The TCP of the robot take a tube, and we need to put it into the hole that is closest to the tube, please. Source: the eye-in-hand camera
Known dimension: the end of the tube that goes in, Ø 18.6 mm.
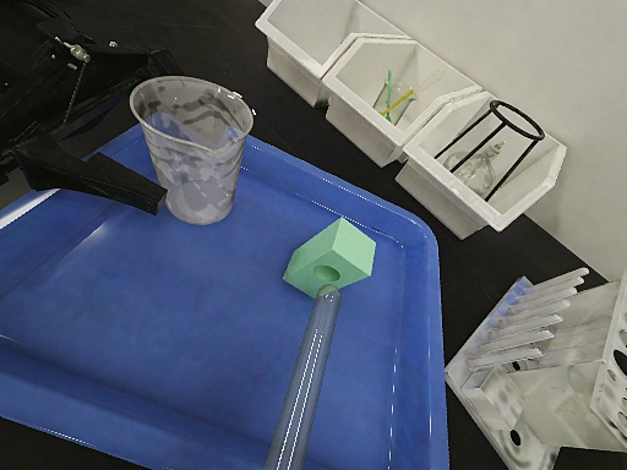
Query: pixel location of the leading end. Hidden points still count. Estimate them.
(331, 286)
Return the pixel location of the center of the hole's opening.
(326, 273)
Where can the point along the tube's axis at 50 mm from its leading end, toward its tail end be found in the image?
(313, 352)
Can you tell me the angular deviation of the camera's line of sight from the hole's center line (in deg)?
58°
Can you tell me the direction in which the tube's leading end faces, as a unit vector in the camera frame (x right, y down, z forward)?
[0.27, -0.73, 0.63]
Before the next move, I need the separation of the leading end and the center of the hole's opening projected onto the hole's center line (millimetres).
9.4 mm
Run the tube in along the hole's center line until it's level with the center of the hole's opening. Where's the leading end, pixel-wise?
(334, 276)
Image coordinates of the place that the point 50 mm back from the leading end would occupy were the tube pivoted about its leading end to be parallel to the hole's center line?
(313, 352)
